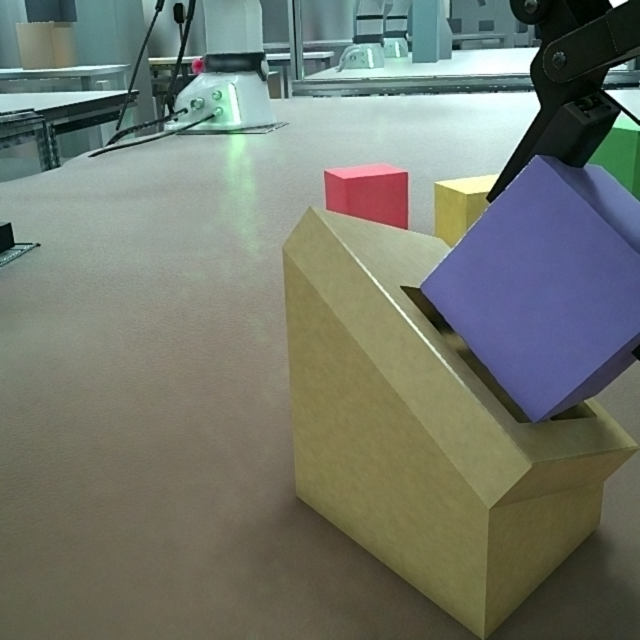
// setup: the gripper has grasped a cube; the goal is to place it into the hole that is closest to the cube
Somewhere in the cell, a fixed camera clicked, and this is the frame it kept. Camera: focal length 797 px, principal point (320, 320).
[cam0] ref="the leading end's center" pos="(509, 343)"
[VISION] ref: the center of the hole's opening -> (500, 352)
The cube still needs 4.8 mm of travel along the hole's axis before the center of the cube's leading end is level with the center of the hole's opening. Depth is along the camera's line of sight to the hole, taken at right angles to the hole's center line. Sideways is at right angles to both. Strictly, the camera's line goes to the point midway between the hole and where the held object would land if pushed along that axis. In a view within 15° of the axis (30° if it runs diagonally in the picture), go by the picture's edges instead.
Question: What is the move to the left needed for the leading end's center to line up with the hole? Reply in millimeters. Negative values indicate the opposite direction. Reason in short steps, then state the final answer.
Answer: Leading end at (509, 343), hole at (500, 352)
Gap along the axis ≈ 4.8 mm
Pushed straight in, it lands at (501, 353)
Its miss has a component of 0.9 px to the right
Scale that way ≈ 2.87 px/mm
Offset = 0.9 / 2.87 = 0.3 mm
So: 0.3

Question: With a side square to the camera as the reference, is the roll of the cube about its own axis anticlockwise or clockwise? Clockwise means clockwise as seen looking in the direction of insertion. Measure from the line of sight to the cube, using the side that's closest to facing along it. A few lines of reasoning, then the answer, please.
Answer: Across its leading end, its midline runs from (456, 281) to (567, 409)
Square to the camera, that would run from (449, 284) to (573, 405)
So it's rolled about 12° clockwise
So: Clockwise

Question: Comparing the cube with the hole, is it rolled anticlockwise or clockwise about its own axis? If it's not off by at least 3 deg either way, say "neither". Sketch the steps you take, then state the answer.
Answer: Across its leading end, its midline runs from (456, 281) to (567, 409)
Matched to the hole, that would run from (462, 281) to (562, 411)
So it's rolled about 8° anticlockwise
So: Anticlockwise

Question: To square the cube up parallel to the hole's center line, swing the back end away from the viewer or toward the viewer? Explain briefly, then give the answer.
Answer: If it were straight, the cube would be seen about 73° from end-on
It's seen about 67° from end-on
Its back end leans 73 - 67 = 6° toward the viewer, so its leading end points away from the viewer
So: Away

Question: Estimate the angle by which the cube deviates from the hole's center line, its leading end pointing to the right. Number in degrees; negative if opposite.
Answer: -4

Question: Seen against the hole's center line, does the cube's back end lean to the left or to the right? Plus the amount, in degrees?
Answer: 4 deg right

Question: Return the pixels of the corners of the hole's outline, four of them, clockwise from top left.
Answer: (397, 284), (487, 298), (598, 417), (518, 423)

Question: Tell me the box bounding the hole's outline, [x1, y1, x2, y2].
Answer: [397, 284, 598, 423]

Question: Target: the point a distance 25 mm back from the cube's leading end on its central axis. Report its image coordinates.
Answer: (559, 295)

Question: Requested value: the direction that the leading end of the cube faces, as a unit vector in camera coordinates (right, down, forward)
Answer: [-0.55, 0.66, 0.51]

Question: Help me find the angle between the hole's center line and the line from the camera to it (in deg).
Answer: 72

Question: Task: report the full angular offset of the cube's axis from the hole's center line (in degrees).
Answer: 6
